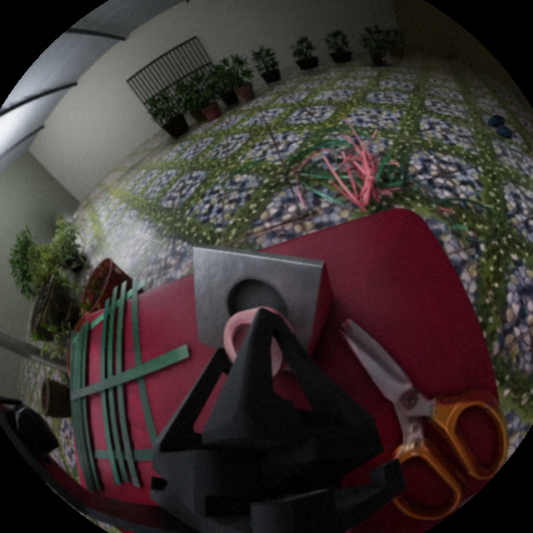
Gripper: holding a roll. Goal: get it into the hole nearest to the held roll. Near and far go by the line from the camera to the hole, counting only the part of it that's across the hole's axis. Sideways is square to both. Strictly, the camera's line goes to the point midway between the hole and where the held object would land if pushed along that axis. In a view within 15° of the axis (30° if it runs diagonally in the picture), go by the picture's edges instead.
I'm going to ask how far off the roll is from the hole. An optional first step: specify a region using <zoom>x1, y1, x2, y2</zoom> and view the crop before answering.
<zoom>180, 220, 360, 400</zoom>
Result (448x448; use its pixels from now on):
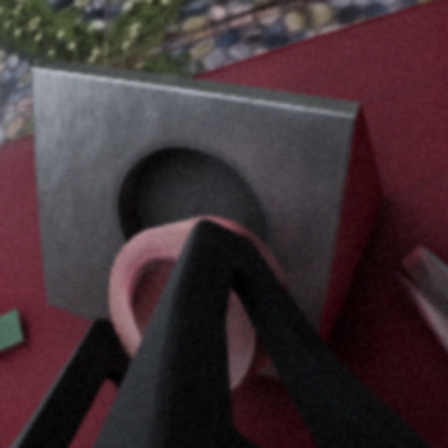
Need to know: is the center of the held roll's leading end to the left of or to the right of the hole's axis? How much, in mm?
right, 19 mm
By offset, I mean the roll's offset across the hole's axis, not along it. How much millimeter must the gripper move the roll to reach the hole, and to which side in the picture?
19 mm to the left
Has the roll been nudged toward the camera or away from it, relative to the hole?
Away from it
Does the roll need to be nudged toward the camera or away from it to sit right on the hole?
Toward it
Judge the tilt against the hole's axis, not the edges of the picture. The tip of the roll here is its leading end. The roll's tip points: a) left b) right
b
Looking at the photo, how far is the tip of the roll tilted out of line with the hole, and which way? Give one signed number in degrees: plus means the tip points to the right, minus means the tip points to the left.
19°
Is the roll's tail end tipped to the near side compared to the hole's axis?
yes
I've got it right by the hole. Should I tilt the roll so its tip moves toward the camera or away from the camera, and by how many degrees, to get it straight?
Tip toward the camera, 3°
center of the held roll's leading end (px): (216, 298)
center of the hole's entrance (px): (188, 224)
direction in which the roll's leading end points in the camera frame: [0.56, 0.01, 0.83]
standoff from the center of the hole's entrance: 14 mm
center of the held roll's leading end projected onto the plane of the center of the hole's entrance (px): (233, 273)
